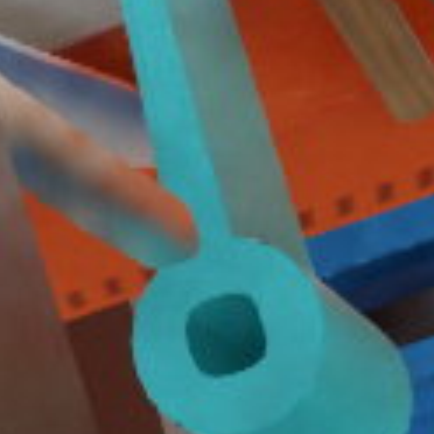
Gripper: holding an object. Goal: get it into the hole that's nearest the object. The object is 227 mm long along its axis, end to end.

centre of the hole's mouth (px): (225, 334)
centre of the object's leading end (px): (168, 236)
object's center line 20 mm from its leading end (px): (101, 192)
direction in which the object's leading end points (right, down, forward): [0.39, 0.31, 0.87]
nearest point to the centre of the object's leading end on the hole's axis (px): (138, 276)
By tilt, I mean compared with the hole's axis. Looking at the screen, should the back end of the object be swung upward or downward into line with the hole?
upward
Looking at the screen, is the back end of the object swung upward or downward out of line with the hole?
downward
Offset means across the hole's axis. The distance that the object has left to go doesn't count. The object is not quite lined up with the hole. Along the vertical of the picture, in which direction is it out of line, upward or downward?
Upward
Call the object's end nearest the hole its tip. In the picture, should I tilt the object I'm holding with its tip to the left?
No
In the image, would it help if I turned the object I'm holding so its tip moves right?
Yes
